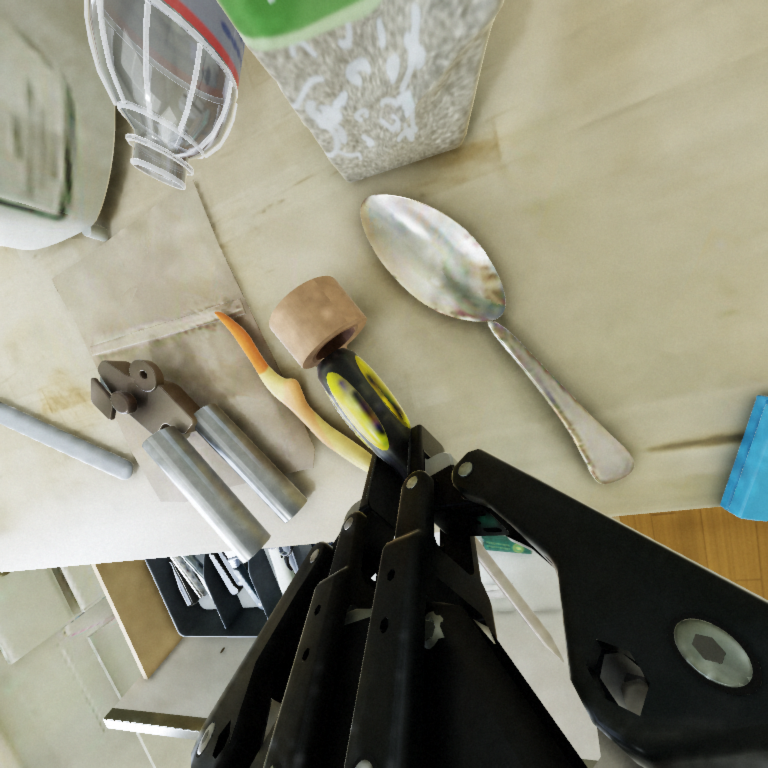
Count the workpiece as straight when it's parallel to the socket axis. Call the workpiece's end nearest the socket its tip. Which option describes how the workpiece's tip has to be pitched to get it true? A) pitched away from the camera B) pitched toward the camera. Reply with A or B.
B
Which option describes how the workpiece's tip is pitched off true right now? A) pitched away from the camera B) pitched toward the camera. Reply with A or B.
A
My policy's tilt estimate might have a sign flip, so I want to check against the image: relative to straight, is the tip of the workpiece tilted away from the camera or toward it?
The tip is tilted away from the camera.
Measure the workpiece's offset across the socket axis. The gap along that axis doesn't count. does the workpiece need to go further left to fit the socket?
no
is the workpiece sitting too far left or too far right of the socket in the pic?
too far left
